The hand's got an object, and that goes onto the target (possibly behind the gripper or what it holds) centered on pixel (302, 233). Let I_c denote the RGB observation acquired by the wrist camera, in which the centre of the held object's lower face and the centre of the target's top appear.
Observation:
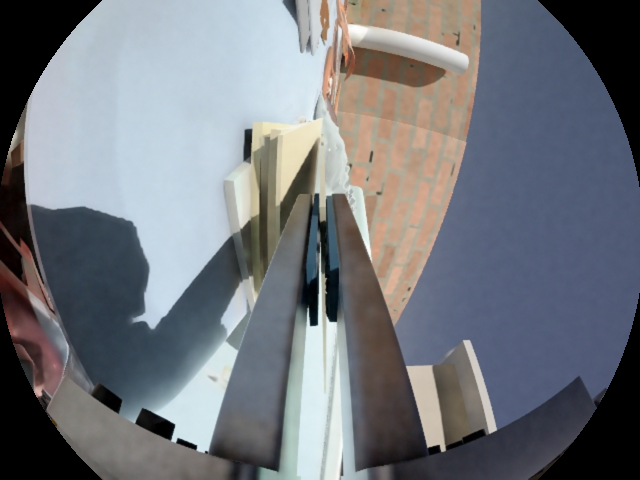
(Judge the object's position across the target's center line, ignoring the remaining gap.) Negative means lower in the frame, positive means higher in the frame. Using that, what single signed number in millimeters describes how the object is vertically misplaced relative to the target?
-23.1 mm

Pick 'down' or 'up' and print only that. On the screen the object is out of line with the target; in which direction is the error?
down

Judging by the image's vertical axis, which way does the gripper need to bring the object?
Up

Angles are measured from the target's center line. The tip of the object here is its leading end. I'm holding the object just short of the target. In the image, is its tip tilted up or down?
Down
